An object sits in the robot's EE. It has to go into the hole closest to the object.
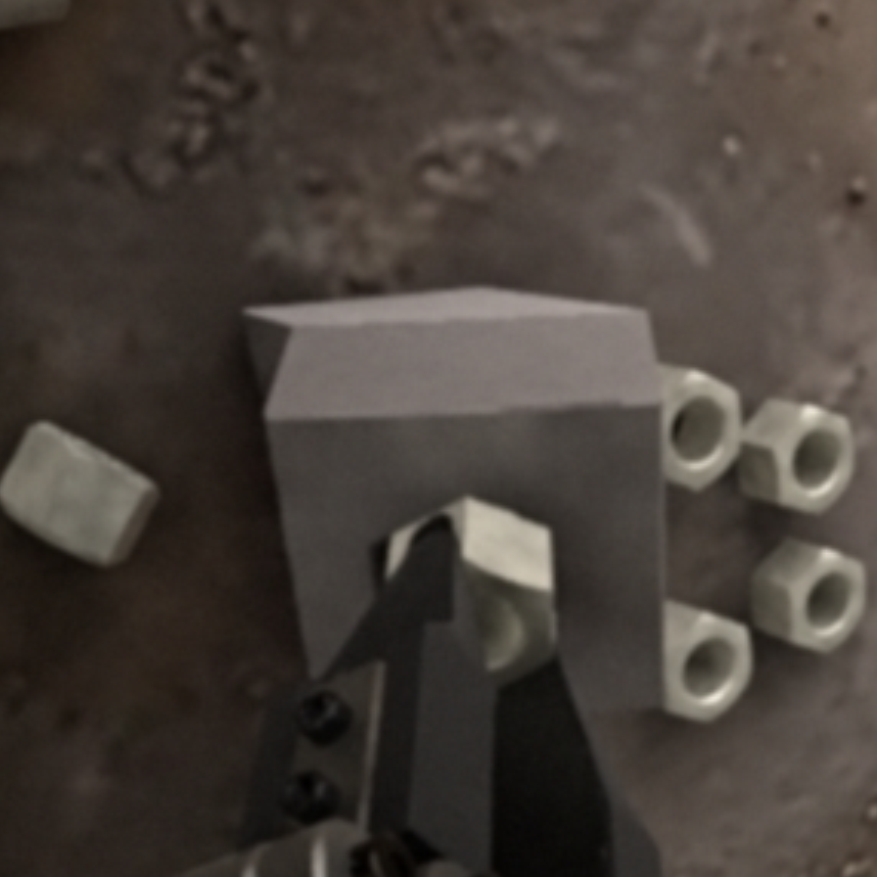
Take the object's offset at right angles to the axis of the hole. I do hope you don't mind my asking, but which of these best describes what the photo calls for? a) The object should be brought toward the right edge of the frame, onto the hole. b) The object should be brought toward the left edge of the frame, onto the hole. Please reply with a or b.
b
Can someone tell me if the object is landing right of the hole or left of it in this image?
It's landing right of it.
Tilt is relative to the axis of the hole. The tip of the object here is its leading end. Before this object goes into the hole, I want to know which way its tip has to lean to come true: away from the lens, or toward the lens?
Away from the lens
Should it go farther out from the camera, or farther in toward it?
Farther out from the camera, 8 mm.
